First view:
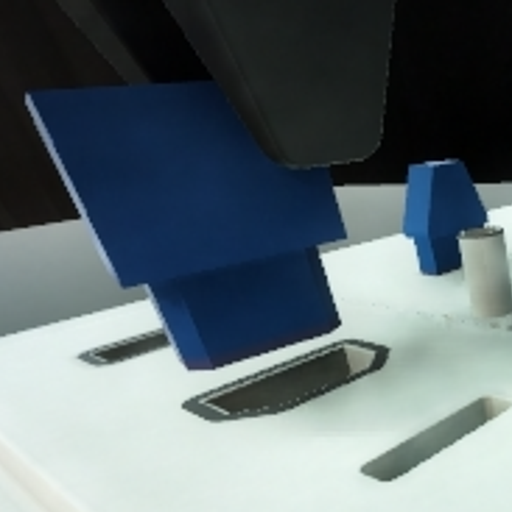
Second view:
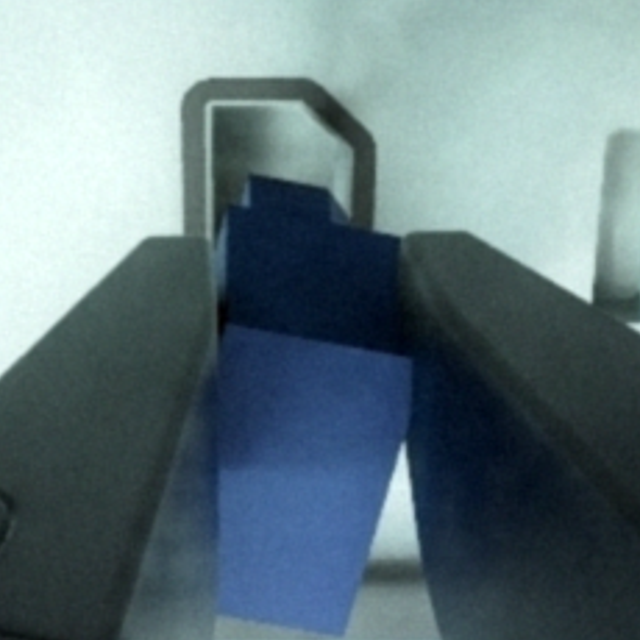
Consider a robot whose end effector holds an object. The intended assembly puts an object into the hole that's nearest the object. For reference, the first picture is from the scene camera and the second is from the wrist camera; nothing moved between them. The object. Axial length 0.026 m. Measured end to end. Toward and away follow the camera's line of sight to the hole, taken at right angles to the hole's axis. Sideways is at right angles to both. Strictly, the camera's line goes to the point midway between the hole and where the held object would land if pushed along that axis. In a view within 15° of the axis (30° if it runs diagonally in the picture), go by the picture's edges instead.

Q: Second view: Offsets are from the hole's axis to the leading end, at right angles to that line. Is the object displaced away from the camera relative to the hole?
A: Yes
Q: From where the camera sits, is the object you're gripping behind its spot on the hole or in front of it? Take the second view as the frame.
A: Behind
